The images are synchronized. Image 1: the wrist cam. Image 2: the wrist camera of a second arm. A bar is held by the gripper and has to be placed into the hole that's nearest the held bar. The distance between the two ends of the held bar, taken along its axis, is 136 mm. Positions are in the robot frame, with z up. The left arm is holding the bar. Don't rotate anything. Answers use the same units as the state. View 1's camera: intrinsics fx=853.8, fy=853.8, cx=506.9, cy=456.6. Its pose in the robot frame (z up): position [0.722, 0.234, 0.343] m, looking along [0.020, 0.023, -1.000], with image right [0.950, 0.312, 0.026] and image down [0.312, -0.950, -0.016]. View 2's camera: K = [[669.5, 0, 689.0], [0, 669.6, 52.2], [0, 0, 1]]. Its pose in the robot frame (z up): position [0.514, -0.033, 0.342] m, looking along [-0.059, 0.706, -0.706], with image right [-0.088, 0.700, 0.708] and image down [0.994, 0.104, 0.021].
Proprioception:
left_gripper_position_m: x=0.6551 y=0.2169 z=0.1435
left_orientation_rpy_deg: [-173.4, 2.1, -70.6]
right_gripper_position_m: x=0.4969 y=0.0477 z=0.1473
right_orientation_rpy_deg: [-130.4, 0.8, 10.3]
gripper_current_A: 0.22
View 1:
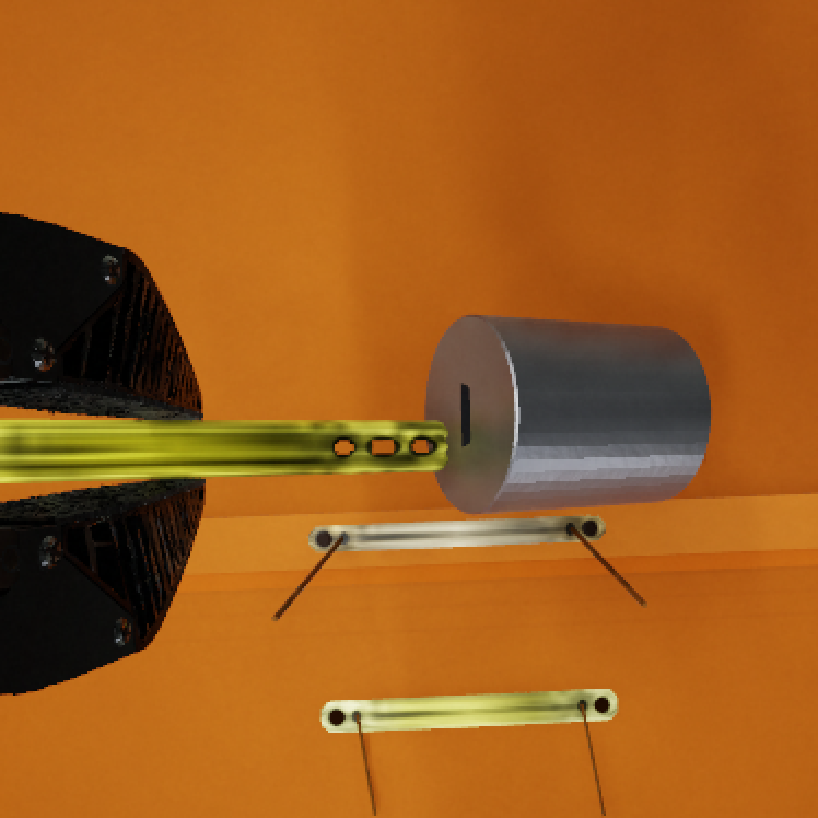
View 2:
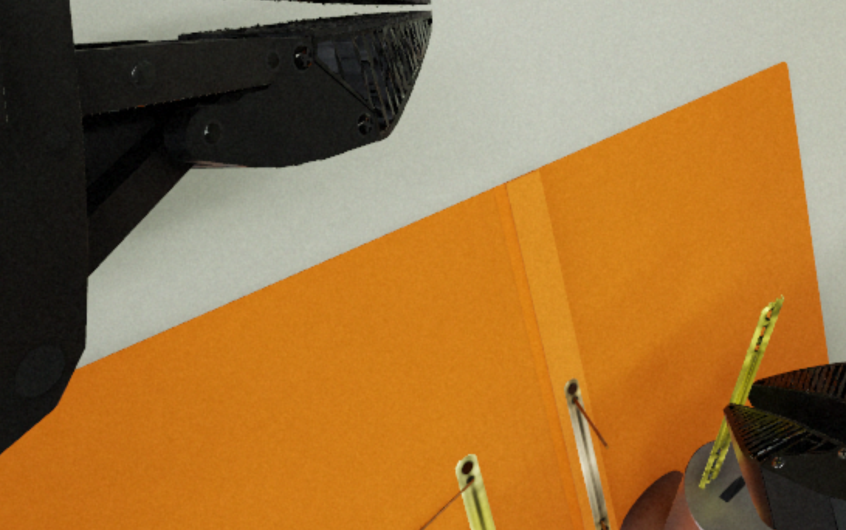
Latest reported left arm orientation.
[-173.4, 2.1, -70.6]
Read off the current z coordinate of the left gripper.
0.1435
